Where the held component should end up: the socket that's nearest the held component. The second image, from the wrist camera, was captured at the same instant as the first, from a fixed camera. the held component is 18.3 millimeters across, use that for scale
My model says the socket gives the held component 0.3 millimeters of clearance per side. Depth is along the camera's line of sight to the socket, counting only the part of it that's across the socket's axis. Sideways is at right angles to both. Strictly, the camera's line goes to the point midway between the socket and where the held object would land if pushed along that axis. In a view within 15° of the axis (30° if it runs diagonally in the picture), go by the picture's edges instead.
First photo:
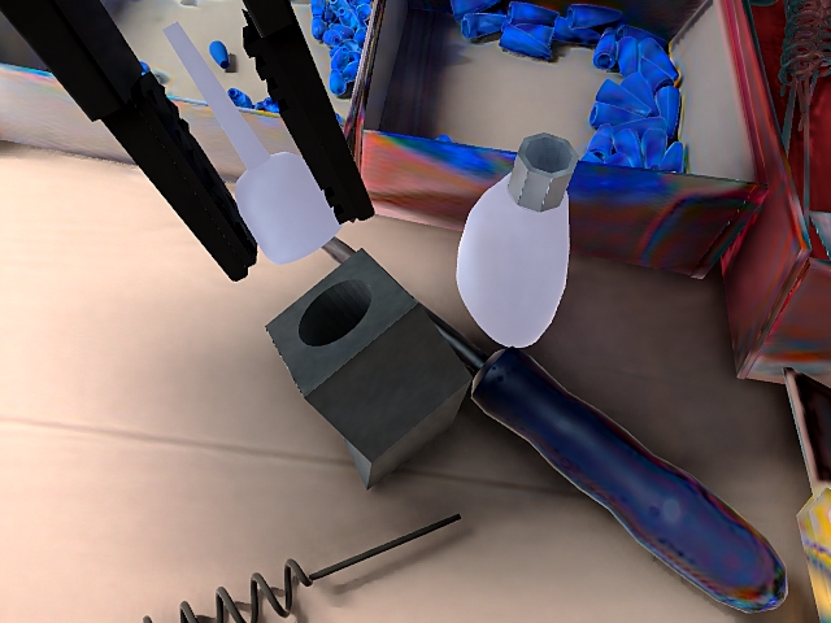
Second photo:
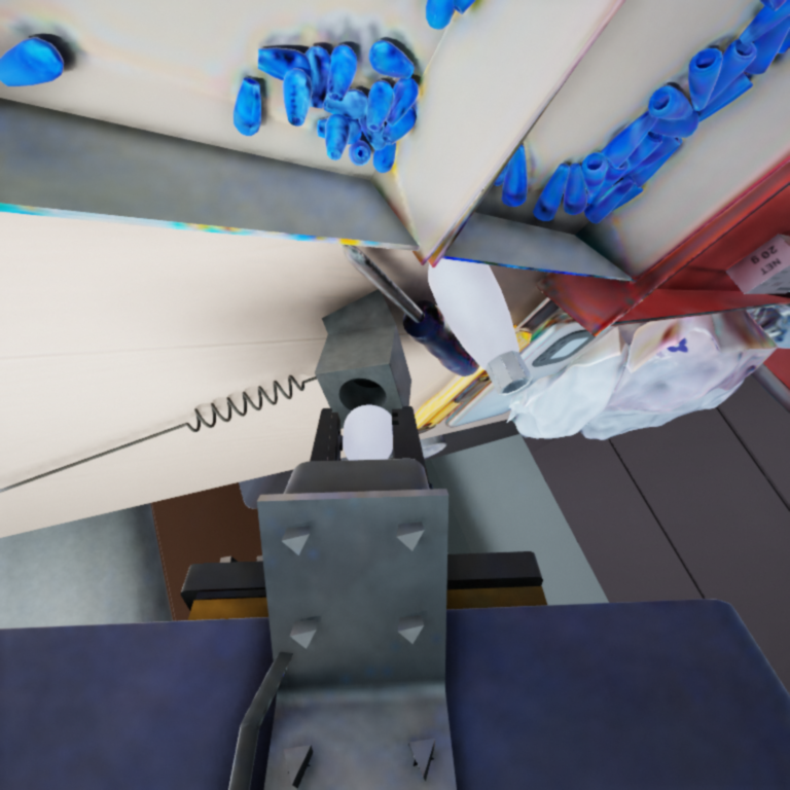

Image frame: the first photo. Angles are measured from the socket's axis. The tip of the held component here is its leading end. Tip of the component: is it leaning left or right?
Left.
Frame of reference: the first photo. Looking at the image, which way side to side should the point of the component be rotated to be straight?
Right
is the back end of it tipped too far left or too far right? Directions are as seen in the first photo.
right
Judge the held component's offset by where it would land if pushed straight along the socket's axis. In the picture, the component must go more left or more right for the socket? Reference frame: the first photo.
More left
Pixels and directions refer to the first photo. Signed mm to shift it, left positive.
5.6 mm
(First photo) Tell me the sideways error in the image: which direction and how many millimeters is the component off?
Right, 5.6 mm
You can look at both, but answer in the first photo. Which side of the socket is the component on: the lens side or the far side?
the far side
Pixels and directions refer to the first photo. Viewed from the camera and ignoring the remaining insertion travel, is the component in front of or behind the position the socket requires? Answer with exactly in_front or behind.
behind
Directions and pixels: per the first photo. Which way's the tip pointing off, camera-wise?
Toward the camera.
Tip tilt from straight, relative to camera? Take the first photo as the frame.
7.3° toward the camera.
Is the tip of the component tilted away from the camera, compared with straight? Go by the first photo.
No
